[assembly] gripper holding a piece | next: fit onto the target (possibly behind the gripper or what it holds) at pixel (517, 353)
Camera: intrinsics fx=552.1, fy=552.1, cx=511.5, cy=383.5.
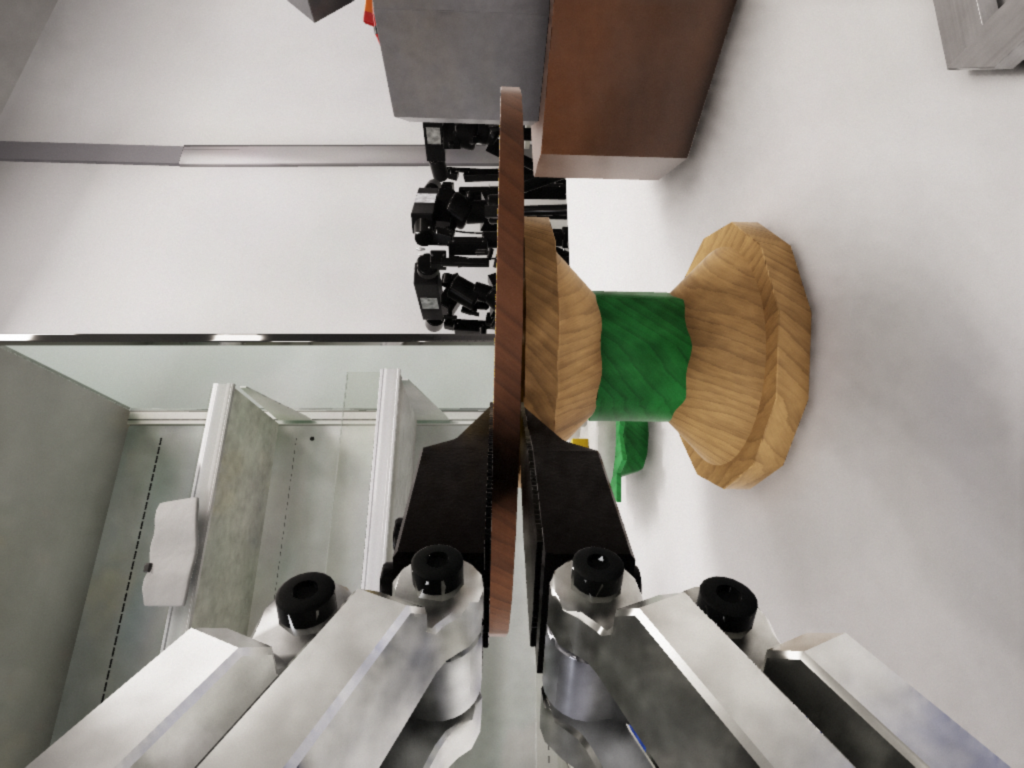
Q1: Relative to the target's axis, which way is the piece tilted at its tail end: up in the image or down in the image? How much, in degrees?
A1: up, 1°

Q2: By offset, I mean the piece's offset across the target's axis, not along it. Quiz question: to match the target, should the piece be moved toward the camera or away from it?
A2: Away from it

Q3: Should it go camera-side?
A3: No.

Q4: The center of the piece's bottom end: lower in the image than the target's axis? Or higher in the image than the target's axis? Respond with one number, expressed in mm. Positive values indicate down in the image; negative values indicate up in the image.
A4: +4.5
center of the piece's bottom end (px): [509, 366]
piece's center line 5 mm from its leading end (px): [494, 366]
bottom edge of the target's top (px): [514, 483]
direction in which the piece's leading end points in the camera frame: [1.00, 0.02, 0.03]
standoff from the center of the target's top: 3.6 mm
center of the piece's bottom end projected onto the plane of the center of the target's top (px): [520, 366]
